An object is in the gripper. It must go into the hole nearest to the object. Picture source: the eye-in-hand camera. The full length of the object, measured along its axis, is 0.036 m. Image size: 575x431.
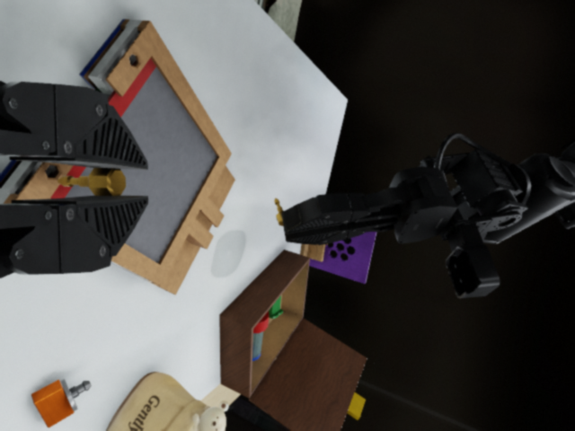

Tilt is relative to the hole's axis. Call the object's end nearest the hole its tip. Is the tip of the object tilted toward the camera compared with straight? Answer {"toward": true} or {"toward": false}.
{"toward": true}
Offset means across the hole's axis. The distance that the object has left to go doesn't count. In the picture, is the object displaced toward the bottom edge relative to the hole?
Yes
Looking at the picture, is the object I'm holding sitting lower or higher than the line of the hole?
lower
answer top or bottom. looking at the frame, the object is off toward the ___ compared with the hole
bottom
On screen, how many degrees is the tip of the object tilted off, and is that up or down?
14°, down
